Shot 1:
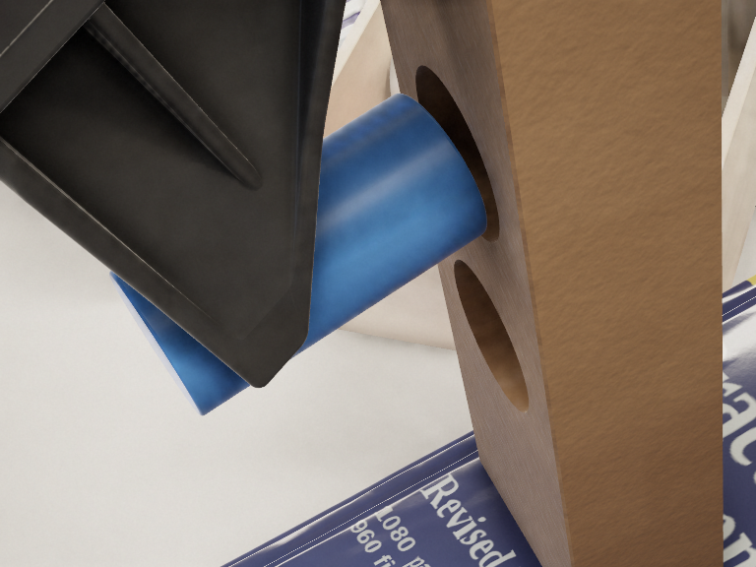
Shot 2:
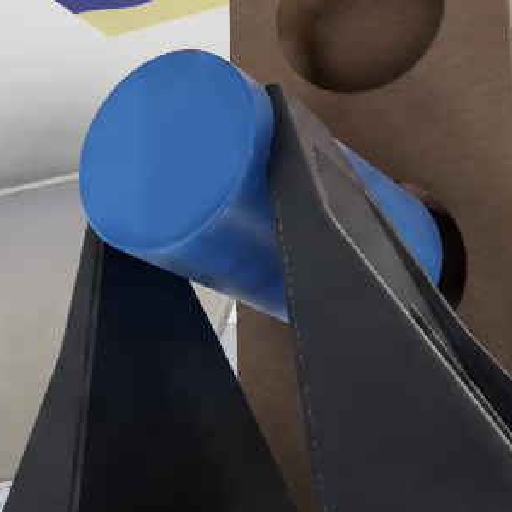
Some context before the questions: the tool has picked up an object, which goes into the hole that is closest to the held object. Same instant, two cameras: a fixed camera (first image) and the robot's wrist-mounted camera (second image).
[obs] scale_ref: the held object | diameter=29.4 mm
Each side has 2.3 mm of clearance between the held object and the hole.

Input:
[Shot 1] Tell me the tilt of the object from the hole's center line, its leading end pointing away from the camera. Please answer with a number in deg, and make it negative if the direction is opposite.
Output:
3.6
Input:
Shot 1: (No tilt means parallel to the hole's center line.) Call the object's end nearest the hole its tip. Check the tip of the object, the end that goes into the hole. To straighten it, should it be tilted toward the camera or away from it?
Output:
Toward the camera
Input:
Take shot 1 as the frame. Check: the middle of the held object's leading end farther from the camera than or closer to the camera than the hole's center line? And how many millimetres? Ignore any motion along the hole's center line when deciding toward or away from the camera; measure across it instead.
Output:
0.1 mm farther
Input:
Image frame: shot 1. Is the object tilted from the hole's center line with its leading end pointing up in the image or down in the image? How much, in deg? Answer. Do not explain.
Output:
9.0 deg up
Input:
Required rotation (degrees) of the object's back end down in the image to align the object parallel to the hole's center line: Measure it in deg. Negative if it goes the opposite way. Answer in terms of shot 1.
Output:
-9.0
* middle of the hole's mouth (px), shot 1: (456, 154)
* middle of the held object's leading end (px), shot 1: (440, 163)
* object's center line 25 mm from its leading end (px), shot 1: (323, 237)
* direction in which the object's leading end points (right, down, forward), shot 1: [0.82, -0.53, 0.19]
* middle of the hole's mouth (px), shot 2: (373, 271)
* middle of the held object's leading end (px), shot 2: (367, 265)
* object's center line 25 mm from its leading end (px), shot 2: (294, 223)
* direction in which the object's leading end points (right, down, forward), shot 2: [0.47, 0.31, 0.83]
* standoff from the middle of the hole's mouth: 3.3 mm
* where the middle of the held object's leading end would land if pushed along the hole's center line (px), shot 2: (373, 269)
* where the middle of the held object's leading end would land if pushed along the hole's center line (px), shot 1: (456, 156)
